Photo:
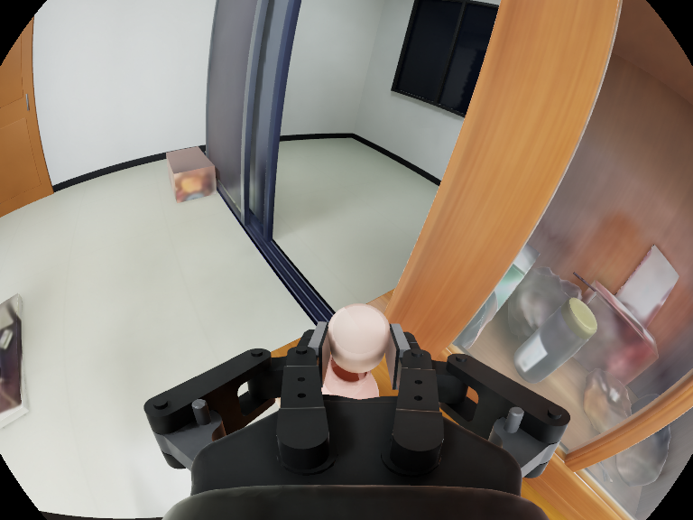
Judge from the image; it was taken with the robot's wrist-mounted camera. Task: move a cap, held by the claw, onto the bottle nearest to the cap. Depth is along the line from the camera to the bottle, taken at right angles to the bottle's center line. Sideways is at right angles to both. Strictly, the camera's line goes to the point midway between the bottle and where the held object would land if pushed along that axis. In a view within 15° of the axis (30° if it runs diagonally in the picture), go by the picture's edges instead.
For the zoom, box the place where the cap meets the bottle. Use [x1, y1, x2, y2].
[300, 290, 430, 420]
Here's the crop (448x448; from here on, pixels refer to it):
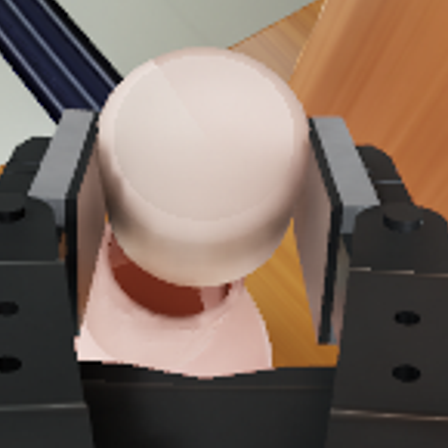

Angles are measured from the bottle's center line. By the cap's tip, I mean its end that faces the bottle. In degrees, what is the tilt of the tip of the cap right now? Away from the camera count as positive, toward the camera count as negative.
+15.0°

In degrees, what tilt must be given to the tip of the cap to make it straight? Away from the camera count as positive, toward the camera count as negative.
-15.0°

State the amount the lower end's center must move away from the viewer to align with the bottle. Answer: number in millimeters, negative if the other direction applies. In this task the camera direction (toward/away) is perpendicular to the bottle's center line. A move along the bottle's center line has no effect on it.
-1.5
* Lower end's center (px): (199, 196)
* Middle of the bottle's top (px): (173, 257)
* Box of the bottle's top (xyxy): [98, 192, 246, 326]
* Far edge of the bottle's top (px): (199, 200)
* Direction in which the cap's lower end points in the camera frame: [0.01, 0.62, 0.79]
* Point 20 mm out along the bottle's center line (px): (196, 206)
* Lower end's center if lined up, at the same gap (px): (198, 203)
